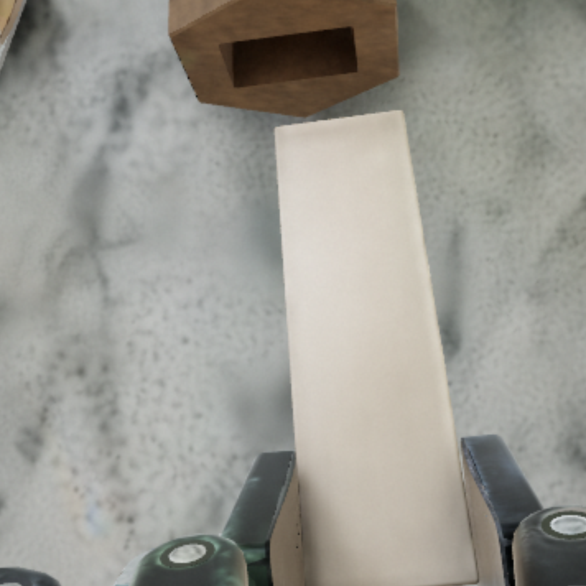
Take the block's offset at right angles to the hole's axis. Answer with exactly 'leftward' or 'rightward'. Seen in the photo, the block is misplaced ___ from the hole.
rightward

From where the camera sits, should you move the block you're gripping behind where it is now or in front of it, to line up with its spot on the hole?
In front

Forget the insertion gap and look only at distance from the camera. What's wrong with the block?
Too far from the camera.

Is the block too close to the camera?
No.
